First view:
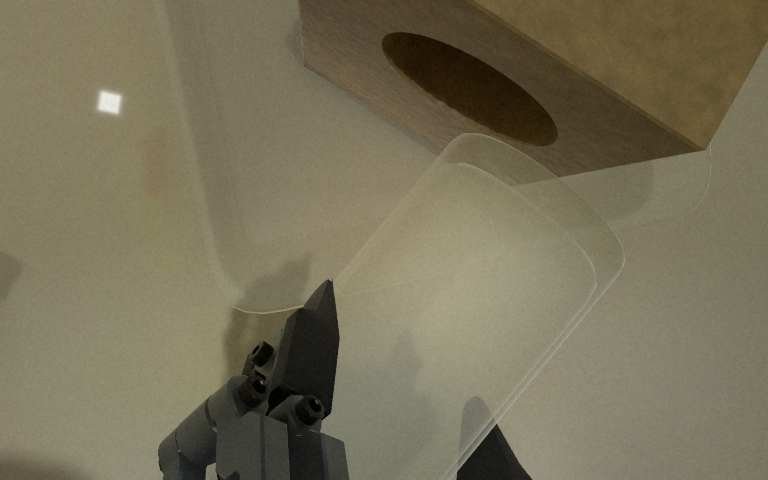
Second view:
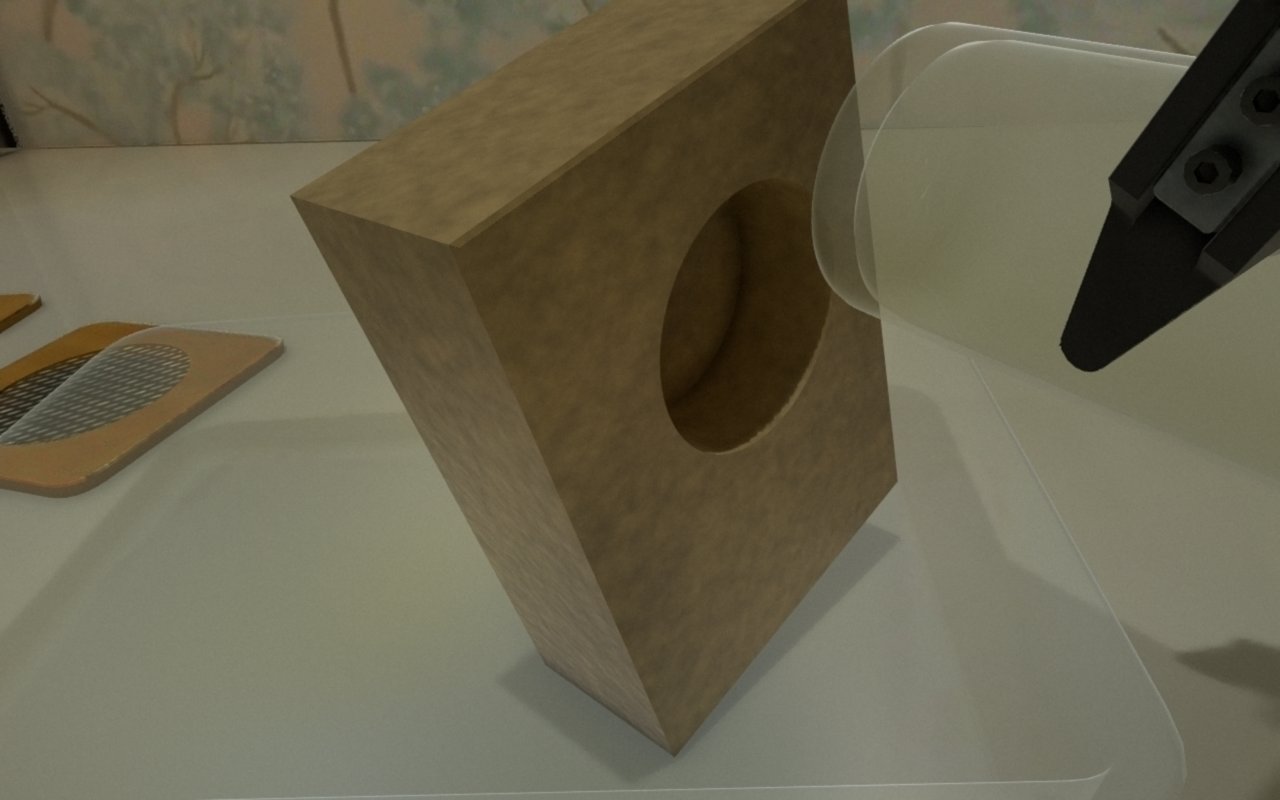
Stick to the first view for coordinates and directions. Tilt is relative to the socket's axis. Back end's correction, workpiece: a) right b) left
a

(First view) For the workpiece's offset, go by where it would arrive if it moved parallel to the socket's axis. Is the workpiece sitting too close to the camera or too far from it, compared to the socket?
Too close

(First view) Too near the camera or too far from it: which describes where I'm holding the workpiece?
Too near the camera.

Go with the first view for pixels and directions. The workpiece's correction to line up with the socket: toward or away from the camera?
Away

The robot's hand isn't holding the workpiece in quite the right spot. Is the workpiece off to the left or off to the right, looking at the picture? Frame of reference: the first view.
It's off to the right.

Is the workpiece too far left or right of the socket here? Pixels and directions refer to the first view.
right

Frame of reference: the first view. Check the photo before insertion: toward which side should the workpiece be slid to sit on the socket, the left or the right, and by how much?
The left, 36.3 mm
